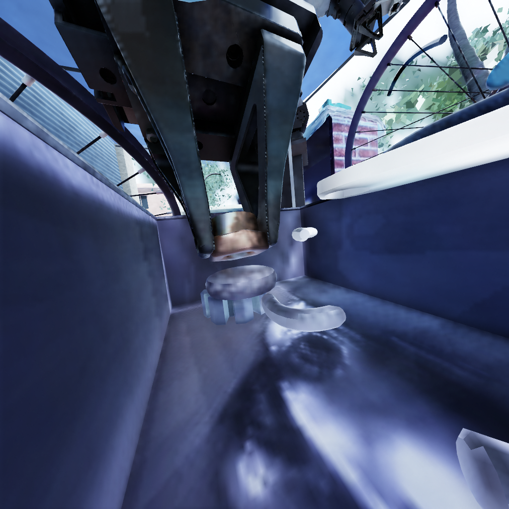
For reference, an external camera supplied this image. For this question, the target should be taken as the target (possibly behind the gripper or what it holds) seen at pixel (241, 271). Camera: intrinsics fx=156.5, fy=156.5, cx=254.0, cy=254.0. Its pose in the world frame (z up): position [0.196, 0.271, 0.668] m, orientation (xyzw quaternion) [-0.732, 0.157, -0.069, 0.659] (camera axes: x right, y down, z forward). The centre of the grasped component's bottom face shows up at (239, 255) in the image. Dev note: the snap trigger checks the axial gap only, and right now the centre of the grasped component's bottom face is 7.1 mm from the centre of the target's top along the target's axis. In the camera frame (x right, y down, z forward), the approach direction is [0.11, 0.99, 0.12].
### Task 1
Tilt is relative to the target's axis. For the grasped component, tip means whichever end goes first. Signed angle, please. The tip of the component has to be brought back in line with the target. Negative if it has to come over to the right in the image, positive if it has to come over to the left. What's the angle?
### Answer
4°
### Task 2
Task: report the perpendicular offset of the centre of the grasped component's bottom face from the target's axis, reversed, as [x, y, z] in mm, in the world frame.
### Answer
[0.1, 0.4, 0.0]
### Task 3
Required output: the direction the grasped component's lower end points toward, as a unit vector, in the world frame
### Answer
[0.01, -0.25, -0.97]
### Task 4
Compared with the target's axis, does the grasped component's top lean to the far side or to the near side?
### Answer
far side
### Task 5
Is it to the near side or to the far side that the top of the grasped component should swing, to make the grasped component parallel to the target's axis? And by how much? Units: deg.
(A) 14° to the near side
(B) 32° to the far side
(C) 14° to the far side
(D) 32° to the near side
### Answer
A
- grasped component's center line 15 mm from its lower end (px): (233, 223)
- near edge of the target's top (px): (242, 280)
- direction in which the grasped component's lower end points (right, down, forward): [0.20, 0.97, -0.12]
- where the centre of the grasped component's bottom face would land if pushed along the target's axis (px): (240, 271)
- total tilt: 15°
